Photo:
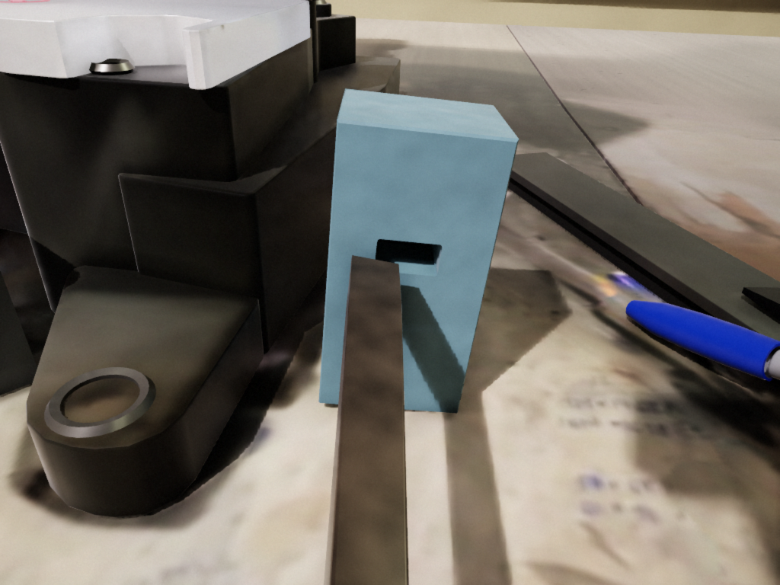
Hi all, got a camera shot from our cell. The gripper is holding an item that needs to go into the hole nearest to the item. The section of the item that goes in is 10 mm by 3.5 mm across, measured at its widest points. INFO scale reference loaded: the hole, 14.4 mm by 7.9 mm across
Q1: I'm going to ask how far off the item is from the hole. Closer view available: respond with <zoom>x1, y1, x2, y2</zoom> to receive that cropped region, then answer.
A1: <zoom>280, 130, 500, 350</zoom>
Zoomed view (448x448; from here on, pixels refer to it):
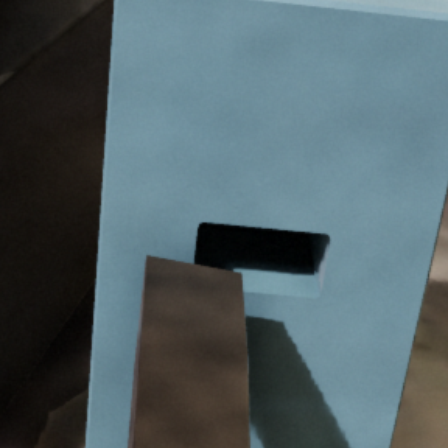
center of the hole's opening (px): (260, 260)
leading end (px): (194, 266)
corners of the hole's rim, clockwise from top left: (198, 221), (331, 234), (320, 298), (191, 286)
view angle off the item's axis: 32°
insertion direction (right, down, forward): [-0.01, -0.50, 0.86]
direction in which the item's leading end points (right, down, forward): [0.00, -0.57, 0.82]

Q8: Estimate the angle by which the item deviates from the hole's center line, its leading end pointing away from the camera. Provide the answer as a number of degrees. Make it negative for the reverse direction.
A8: -5

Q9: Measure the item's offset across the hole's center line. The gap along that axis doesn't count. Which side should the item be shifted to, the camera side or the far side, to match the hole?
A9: The far side, 3 mm.

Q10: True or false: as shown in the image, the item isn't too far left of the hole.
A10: False

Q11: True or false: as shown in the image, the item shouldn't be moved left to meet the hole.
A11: True

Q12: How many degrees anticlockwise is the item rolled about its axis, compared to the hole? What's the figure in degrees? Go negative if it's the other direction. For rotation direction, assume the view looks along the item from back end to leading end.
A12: -6

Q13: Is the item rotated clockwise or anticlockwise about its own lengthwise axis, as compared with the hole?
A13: clockwise
